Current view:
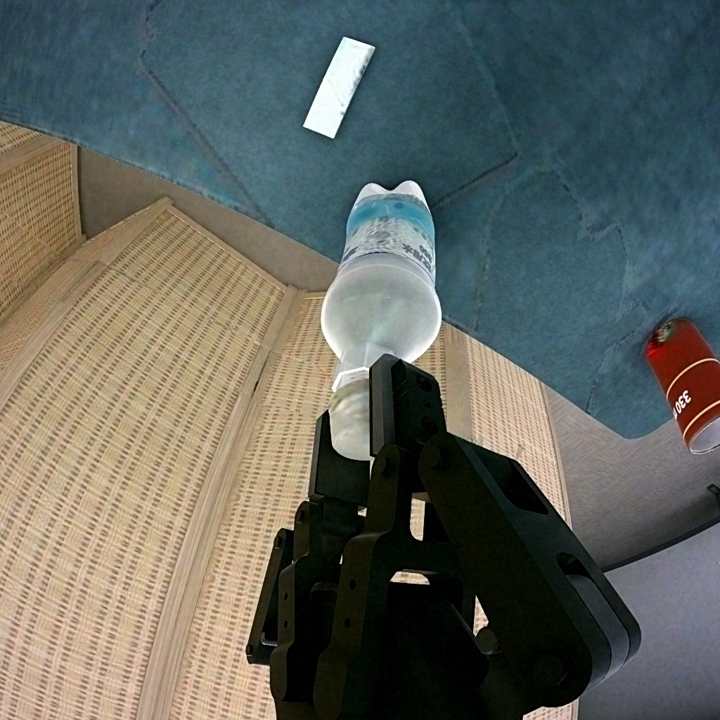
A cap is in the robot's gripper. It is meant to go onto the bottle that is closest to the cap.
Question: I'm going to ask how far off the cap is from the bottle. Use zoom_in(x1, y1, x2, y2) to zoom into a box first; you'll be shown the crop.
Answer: zoom_in(290, 310, 450, 470)
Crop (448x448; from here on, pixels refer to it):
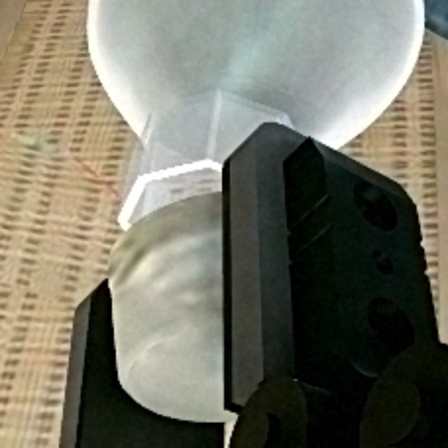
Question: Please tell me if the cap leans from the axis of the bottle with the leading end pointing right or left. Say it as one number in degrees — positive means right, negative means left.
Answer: -12.7
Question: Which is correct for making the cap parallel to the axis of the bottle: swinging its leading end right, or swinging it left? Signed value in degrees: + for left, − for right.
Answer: -12.7
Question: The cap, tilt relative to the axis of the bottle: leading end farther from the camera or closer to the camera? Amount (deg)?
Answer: closer, 4.1 deg
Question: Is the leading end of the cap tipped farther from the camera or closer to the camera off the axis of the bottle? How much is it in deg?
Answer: closer, 4.1 deg
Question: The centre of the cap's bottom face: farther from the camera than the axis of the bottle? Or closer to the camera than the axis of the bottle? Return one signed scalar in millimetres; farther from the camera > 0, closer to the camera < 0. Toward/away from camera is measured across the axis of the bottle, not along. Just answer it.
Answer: 1
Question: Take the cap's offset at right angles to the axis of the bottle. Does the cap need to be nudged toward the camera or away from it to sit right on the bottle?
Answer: Toward it
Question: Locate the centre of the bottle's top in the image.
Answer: (211, 226)
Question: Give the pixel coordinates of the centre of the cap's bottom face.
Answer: (225, 261)
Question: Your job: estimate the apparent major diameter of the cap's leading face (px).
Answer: 235 px
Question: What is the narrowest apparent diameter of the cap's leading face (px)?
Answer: 128 px
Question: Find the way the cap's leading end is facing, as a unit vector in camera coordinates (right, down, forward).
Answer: [-0.10, -0.76, 0.64]
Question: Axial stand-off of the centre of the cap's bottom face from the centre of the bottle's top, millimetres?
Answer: 5 mm
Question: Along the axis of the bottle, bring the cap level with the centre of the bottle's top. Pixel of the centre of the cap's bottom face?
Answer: (229, 232)
